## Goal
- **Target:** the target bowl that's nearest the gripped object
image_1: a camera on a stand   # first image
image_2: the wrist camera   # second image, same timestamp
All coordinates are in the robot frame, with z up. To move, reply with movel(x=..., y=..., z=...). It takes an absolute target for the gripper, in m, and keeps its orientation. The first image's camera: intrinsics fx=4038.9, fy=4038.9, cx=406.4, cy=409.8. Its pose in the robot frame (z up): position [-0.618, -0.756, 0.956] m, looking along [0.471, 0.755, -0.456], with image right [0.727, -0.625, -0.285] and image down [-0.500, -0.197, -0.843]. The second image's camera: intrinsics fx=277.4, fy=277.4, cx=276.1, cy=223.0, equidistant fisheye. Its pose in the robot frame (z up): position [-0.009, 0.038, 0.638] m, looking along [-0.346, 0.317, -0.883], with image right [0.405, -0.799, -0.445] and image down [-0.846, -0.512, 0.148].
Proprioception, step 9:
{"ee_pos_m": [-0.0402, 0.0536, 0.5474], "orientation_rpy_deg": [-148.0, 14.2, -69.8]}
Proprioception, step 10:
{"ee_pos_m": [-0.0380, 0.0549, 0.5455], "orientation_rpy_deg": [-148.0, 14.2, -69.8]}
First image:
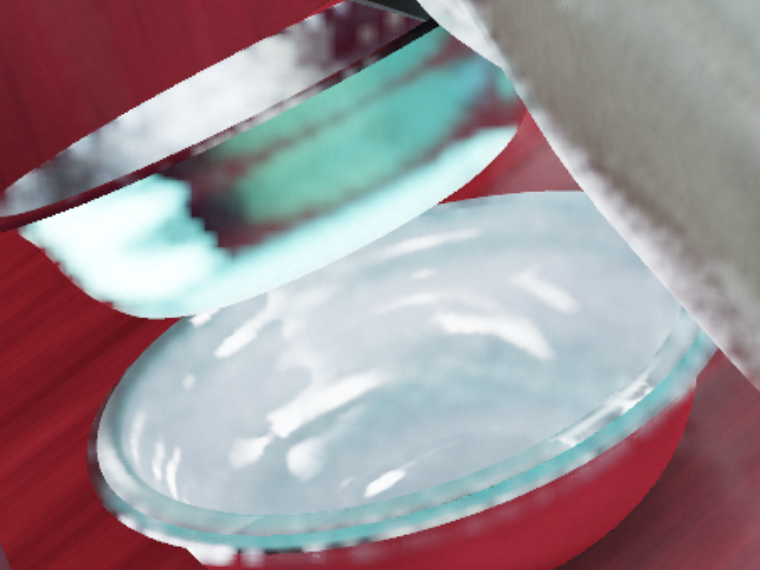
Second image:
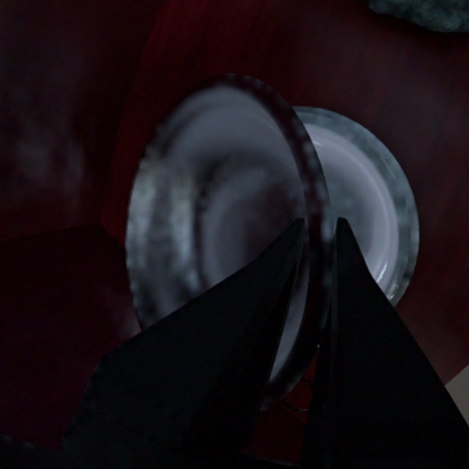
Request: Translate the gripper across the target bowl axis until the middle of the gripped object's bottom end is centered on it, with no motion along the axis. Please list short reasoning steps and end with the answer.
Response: Now at [-0.0380, 0.0549, 0.5455]
Move by [0.0025, -0.0076, 0.0000]
x: -0.0380 + 0.0025 = -0.0355
y: 0.0549 - 0.0076 = 0.0473
z: 0.5455 + 0.0000 = 0.5455
So: movel(x=-0.0355, y=0.0473, z=0.5455)
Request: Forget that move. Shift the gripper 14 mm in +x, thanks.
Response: movel(x=-0.0240, y=0.0549, z=0.5455)
